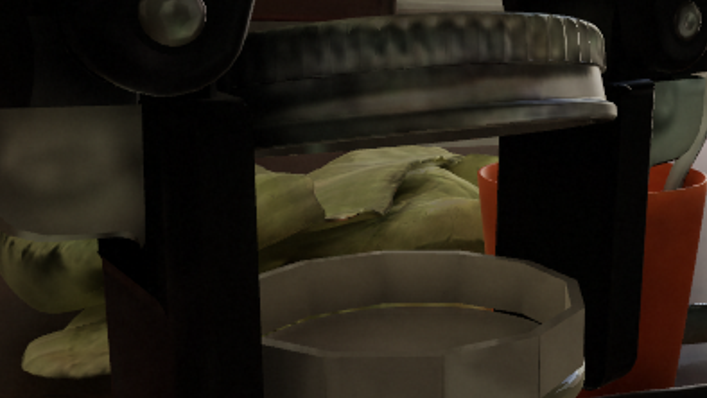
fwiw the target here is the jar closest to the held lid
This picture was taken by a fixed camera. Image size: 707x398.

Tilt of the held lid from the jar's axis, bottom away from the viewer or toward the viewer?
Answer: Toward
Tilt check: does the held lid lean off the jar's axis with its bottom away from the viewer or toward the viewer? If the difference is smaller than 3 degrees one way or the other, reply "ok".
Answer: Toward
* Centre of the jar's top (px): (406, 293)
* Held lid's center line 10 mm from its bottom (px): (396, 47)
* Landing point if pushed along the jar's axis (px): (406, 292)
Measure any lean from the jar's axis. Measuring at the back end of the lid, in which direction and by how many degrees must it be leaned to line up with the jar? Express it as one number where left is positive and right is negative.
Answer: -5°
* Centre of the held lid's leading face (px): (405, 142)
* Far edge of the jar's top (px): (406, 249)
